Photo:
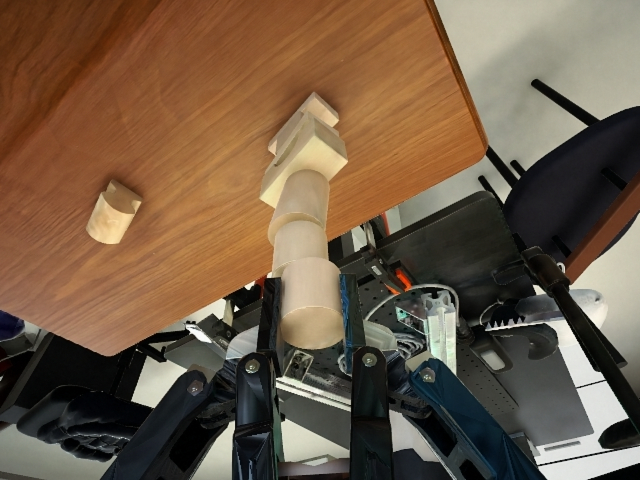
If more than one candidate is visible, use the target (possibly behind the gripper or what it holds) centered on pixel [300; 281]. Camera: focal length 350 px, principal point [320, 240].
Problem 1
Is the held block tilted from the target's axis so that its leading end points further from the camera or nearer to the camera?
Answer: Further
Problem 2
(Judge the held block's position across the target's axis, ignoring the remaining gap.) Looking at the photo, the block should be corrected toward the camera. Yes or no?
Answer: No
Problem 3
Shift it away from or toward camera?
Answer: Away
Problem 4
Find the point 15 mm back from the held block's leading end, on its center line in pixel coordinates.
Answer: [312, 302]
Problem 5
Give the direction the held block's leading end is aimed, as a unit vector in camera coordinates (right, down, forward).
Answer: [-0.03, -0.63, 0.78]
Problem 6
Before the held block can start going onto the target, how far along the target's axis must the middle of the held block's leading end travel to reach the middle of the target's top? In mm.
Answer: 1.5 mm
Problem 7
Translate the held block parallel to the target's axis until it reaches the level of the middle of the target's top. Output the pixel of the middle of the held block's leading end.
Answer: [311, 276]
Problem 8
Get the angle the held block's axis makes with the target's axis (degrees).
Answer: 3°
